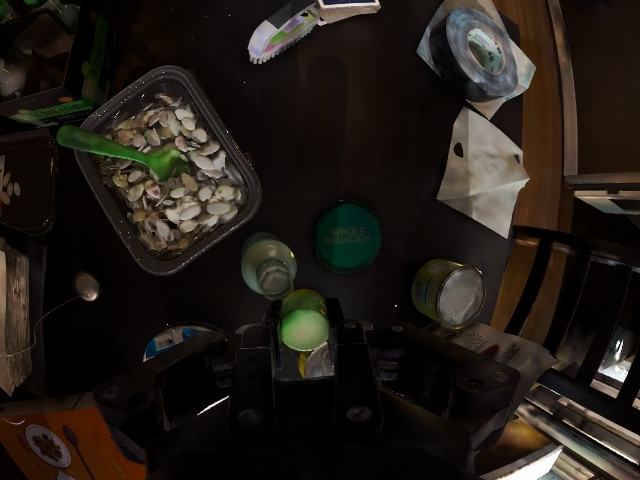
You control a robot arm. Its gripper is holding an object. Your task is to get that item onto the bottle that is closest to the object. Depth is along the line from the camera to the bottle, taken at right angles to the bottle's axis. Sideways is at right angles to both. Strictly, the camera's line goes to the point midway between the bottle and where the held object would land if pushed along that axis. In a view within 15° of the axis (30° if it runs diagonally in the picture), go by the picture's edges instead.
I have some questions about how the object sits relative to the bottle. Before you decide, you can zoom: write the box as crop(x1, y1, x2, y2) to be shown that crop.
crop(240, 260, 350, 370)
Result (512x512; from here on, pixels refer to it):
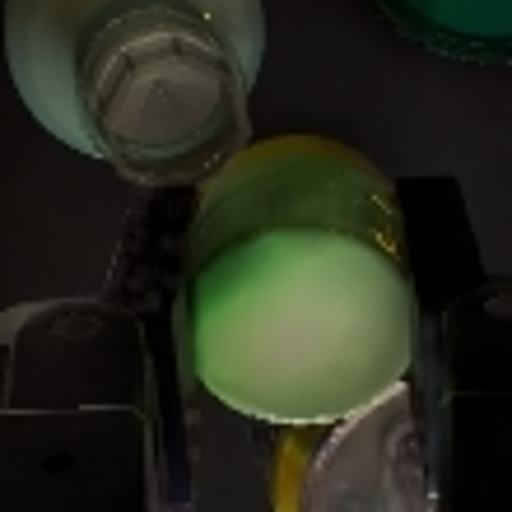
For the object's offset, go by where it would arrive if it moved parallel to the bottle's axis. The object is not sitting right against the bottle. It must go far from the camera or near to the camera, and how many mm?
Near to the camera, by 9.6 mm.
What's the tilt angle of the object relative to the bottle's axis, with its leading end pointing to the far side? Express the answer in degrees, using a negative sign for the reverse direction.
-1
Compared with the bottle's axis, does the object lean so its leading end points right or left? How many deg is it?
12° right
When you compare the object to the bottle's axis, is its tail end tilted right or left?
Left
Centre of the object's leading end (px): [297, 254]
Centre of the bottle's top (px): [177, 127]
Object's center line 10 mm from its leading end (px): [299, 294]
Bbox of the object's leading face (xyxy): [188, 154, 405, 347]
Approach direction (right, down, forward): [-0.25, -0.10, 0.96]
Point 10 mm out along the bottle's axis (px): [186, 146]
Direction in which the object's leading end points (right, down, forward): [-0.07, -0.21, 0.97]
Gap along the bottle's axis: 36.3 mm
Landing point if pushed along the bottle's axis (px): [245, 167]
